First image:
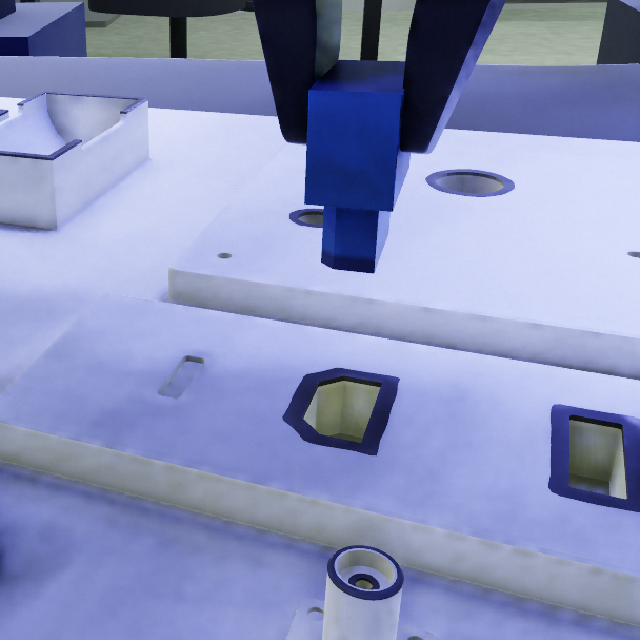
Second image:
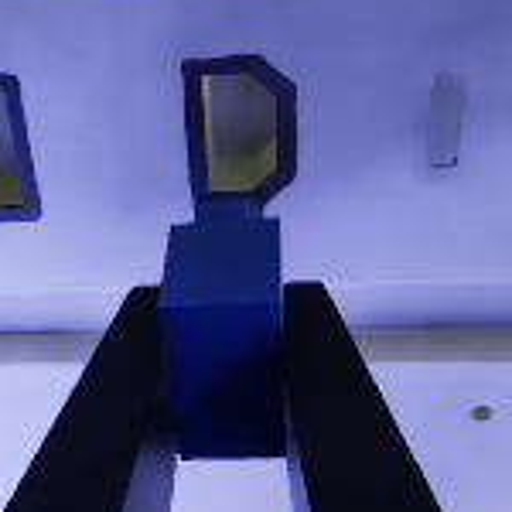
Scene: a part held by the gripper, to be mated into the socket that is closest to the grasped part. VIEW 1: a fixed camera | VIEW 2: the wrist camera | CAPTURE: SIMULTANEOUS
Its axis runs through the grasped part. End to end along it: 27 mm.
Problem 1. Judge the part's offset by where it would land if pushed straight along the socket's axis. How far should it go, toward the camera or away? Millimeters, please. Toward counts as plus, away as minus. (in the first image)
+2.9 mm

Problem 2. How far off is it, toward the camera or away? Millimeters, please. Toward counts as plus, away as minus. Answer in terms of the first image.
-2.9 mm

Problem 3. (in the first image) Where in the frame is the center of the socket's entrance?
[340, 405]

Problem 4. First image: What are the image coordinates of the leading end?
[354, 249]

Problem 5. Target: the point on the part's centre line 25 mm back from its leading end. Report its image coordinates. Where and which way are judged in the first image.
[365, 86]

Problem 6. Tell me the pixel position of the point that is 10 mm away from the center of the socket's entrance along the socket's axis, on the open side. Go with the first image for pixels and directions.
[345, 351]

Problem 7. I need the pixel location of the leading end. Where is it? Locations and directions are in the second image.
[234, 249]

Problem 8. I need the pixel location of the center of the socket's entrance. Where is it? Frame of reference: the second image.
[240, 135]

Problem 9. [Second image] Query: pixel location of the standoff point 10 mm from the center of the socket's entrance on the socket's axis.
[237, 168]

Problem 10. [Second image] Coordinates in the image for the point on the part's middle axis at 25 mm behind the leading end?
[227, 376]

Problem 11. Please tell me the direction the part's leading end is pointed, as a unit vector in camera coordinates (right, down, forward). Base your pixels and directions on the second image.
[0.17, -0.60, 0.78]

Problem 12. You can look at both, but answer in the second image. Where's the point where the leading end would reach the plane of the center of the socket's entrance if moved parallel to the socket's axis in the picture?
[242, 154]

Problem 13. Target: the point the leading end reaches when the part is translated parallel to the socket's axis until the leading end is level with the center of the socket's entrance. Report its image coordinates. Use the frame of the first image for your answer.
[343, 395]
